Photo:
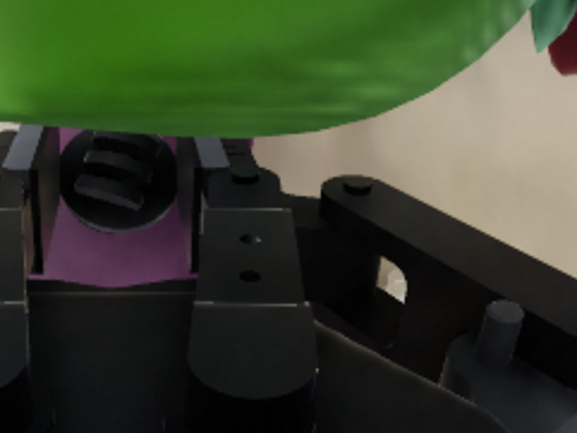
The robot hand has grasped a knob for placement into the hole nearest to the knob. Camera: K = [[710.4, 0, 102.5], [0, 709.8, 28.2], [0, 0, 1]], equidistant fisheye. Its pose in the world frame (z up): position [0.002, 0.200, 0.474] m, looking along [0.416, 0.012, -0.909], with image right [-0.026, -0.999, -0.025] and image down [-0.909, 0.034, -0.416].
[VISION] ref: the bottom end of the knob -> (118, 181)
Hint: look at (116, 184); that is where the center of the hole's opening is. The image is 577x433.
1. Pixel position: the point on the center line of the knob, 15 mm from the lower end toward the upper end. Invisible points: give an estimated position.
(117, 166)
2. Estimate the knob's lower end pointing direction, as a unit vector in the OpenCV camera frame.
[0.03, 0.43, 0.90]
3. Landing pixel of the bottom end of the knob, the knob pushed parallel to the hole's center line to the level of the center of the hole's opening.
(118, 198)
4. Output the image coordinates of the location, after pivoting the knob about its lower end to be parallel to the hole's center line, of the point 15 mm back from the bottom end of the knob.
(118, 167)
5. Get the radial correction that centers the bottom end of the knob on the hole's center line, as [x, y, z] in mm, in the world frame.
[3.7, 0.5, 0.0]
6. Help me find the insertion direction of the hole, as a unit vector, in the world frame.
[0.00, 0.00, -1.00]
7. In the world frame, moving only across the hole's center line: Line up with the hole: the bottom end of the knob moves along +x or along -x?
+x
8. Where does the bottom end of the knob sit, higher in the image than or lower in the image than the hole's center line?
lower
